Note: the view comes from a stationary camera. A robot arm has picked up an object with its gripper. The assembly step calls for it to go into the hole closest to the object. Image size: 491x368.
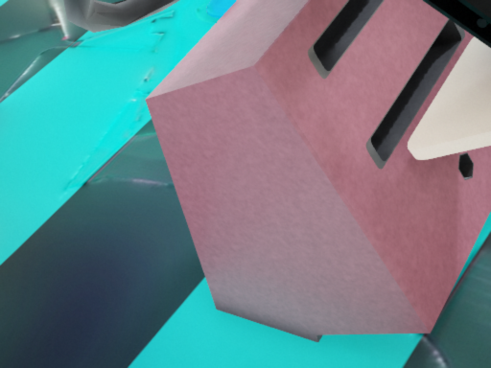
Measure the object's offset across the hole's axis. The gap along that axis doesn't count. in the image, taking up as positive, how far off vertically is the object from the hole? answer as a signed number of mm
-4.8 mm
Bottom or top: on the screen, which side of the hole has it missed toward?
bottom
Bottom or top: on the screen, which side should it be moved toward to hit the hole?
top
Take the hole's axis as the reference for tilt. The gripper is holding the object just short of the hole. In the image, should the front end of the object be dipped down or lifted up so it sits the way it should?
up
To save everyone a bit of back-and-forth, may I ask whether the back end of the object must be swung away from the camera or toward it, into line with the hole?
Away
